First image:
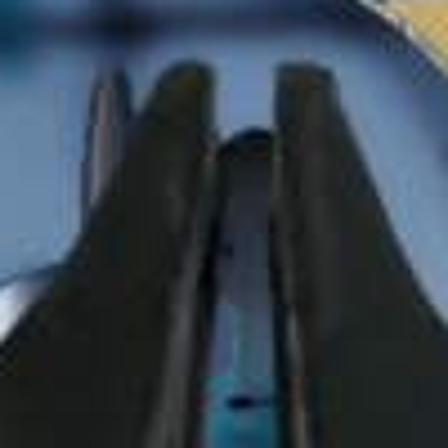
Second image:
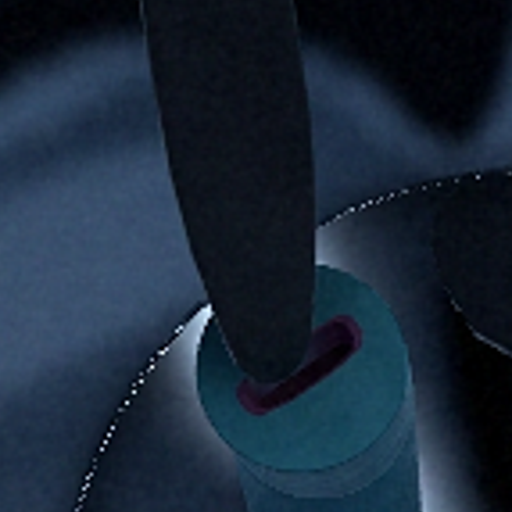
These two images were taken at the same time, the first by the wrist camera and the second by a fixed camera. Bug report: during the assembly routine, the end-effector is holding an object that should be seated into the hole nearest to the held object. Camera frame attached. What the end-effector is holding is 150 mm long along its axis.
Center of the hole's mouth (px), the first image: (256, 398)
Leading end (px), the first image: (267, 392)
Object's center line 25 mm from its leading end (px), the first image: (266, 372)
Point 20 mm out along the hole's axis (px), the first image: (263, 343)
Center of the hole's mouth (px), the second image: (301, 366)
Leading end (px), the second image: (278, 369)
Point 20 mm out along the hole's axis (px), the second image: (281, 324)
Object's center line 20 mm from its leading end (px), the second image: (255, 226)
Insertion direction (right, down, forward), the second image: [0.05, 0.13, 0.99]
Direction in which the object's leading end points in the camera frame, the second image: [0.06, 0.58, 0.81]
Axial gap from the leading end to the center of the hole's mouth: 1.9 mm
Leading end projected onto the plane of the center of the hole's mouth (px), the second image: (280, 373)
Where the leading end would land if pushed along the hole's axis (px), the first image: (266, 397)

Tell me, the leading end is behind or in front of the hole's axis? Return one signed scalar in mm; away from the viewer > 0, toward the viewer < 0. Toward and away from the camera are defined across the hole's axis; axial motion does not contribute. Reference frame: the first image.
+0.5

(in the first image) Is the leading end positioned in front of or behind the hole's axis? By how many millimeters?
0.5 mm behind

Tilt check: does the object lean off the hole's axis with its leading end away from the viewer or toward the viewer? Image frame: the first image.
Away

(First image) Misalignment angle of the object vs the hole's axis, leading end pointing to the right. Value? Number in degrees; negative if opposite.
+1.6

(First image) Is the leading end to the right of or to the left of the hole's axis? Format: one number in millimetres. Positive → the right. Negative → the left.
+2.1

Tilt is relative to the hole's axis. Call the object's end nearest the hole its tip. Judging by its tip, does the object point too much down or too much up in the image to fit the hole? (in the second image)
down

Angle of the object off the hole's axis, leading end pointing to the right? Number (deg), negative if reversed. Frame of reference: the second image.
+1.0

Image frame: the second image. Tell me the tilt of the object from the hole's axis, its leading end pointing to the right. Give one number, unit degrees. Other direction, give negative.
+1.0
